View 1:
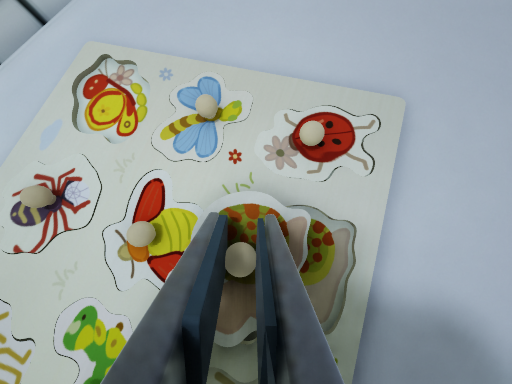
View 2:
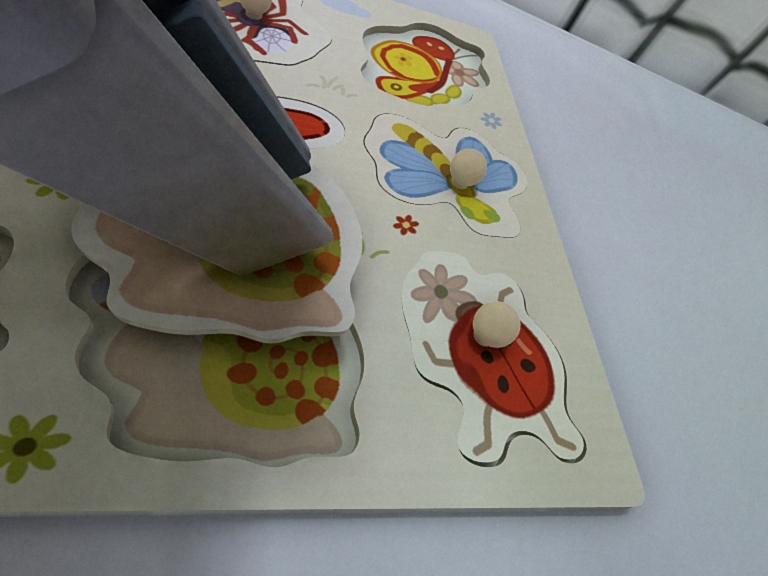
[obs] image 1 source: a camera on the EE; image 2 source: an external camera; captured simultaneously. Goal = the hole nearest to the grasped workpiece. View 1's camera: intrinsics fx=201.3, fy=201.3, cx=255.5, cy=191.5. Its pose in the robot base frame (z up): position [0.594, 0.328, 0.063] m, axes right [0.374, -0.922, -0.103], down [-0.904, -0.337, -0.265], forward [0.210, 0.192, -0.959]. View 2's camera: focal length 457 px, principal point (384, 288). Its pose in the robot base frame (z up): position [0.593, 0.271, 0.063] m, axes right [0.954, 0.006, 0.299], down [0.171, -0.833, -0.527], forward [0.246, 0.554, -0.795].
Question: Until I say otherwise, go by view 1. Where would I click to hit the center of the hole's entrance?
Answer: (290, 275)
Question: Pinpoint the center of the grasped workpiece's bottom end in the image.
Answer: (236, 270)
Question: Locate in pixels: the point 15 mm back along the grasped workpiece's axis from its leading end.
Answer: (235, 280)
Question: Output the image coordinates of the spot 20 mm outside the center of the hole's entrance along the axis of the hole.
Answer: (294, 283)
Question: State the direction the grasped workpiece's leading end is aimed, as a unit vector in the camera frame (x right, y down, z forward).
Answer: [-0.05, 0.15, 0.99]
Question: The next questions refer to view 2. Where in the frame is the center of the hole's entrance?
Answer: (217, 345)
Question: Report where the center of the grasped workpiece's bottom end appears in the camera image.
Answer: (213, 230)
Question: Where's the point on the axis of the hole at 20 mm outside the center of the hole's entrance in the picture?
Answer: (218, 301)
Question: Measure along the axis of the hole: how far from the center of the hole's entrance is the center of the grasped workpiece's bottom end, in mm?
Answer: 13 mm
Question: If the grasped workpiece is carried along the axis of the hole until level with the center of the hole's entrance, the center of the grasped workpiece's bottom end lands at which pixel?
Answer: (213, 261)
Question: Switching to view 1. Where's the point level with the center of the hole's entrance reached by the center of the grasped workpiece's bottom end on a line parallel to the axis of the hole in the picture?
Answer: (241, 267)
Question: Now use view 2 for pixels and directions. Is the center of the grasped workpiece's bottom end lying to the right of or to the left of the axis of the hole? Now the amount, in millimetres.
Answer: left, 1 mm
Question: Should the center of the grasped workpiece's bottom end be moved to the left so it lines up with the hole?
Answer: no
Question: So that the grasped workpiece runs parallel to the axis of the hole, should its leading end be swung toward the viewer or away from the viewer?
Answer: toward
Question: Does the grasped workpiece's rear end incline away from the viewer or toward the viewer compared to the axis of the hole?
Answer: toward
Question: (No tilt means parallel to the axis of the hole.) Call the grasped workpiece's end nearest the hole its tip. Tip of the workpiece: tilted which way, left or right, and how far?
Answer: 5° to the right
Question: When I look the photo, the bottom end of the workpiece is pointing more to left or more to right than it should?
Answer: right
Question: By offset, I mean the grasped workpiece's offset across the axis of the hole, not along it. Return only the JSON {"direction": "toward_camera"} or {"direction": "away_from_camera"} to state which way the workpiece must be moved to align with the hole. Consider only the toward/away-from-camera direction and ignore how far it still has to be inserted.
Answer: {"direction": "toward_camera"}
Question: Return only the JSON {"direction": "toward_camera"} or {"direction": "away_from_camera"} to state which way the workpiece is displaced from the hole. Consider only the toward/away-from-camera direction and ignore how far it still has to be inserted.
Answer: {"direction": "away_from_camera"}
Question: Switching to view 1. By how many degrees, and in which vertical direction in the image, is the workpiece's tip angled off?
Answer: 7° up
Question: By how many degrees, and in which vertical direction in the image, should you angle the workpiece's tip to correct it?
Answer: 7° down
